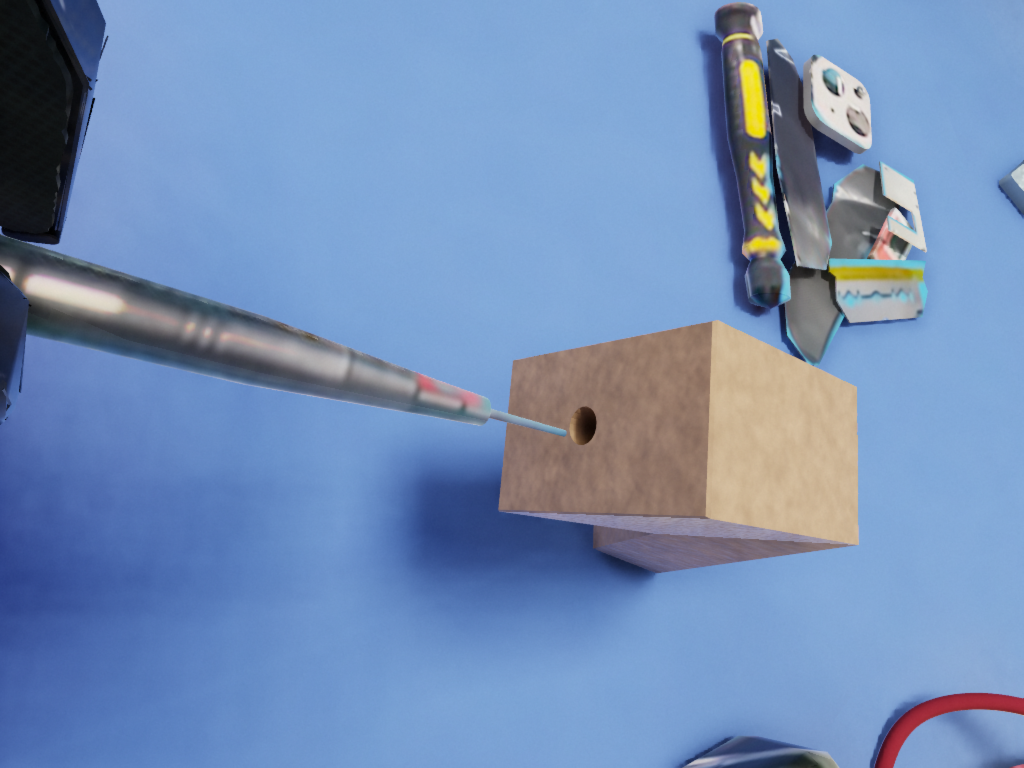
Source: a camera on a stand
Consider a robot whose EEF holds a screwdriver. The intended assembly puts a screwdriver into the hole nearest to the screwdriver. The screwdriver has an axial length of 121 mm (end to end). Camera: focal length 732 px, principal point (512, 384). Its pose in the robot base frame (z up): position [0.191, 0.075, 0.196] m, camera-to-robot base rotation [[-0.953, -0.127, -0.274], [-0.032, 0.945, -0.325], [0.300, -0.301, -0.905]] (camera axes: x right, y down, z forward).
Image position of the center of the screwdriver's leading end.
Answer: (564, 433)
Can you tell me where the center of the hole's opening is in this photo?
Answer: (583, 425)
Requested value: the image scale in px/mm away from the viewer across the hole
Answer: 4.0
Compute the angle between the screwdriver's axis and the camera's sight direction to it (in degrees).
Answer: 45°
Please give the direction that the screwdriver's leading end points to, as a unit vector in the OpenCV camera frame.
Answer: [0.74, 0.23, 0.64]
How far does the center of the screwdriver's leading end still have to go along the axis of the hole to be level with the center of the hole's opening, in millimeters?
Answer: 2.3 mm
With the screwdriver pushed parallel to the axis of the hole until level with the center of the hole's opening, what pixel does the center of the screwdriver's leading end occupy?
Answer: (573, 435)
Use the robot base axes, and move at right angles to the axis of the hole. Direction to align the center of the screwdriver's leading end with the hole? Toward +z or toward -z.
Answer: +z
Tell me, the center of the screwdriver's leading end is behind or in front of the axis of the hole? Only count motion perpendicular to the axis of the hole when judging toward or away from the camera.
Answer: Behind
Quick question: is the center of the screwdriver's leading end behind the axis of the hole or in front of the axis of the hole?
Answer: Behind
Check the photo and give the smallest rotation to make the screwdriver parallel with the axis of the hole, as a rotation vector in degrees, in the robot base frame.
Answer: [0, 1, 0]
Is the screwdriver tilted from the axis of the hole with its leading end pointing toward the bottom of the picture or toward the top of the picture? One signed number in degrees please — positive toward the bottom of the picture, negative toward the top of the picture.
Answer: +1
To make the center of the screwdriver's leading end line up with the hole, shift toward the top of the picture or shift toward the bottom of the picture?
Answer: Up
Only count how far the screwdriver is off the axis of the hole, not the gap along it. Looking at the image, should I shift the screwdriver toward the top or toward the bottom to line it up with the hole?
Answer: Shift it toward the top of the image.
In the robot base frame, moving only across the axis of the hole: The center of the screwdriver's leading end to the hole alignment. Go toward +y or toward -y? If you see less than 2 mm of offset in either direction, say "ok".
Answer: ok
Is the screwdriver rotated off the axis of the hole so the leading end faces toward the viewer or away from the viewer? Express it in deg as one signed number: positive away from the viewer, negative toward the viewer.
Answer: 0
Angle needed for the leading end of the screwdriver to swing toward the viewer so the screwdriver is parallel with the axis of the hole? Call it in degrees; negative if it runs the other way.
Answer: 0
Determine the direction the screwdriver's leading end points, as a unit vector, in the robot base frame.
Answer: [-0.91, -0.01, -0.42]
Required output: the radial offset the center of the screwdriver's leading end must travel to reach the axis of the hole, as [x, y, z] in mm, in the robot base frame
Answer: [-1.0, -1.4, 2.2]
